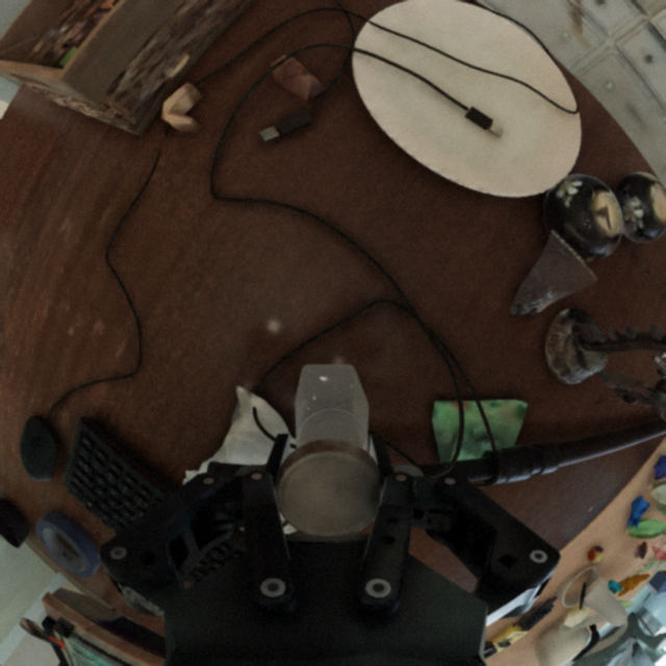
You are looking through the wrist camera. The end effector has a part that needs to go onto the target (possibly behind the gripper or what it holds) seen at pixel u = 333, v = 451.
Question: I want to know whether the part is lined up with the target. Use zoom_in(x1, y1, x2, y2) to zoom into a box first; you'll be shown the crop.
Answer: zoom_in(250, 390, 400, 540)
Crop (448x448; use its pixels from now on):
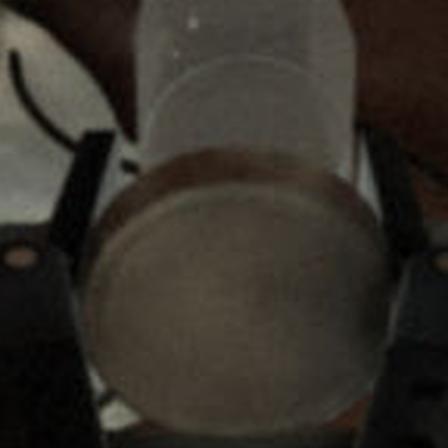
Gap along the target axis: 30.8 mm
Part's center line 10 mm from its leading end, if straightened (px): (238, 326)
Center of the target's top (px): (249, 183)
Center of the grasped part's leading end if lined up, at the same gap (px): (252, 284)
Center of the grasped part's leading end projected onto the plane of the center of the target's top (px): (237, 184)
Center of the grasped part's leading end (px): (238, 285)
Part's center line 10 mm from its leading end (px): (238, 322)
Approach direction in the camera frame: [-0.01, -0.15, 0.99]
